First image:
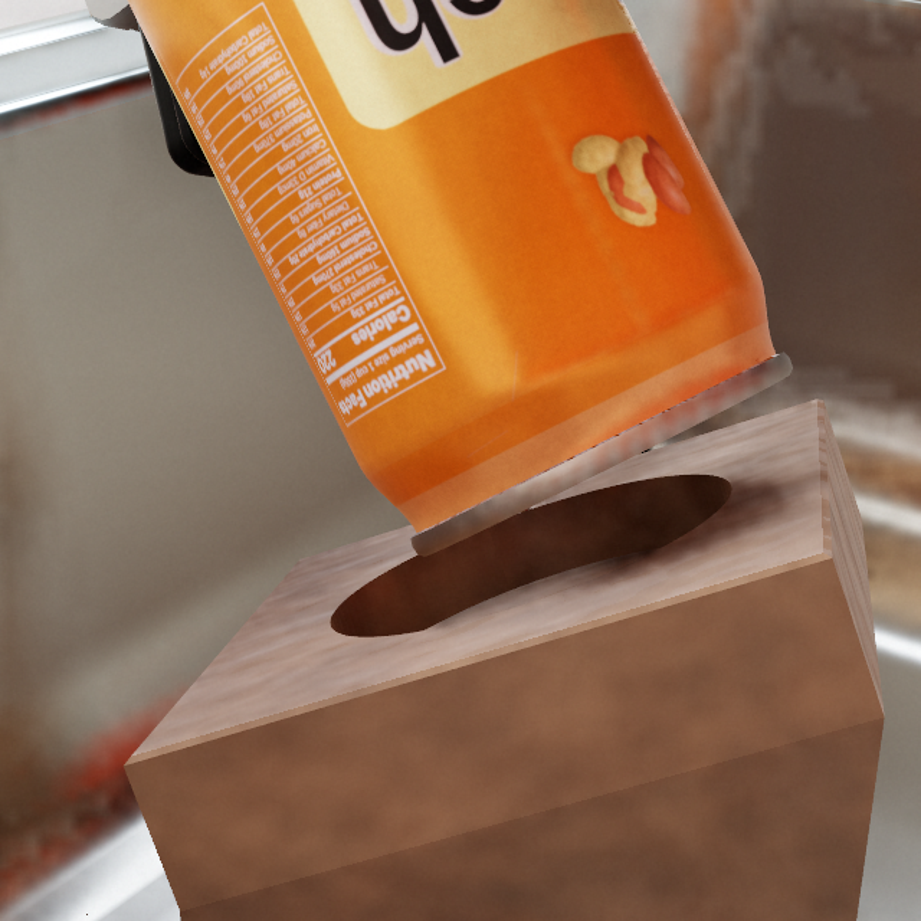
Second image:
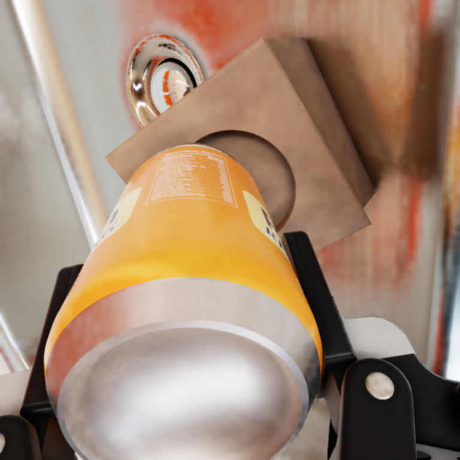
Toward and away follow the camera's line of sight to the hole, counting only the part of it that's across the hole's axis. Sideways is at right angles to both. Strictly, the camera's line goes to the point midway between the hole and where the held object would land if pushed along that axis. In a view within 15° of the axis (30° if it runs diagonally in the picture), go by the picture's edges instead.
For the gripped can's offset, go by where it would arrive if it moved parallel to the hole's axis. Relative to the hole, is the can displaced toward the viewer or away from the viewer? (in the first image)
Toward the viewer
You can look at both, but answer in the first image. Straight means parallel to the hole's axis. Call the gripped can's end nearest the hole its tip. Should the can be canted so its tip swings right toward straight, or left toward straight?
Left
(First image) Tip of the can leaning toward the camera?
Yes
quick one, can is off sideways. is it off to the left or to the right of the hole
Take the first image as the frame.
to the right
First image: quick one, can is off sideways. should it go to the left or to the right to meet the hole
to the left
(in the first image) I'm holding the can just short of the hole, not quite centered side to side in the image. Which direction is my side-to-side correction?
Leftward.
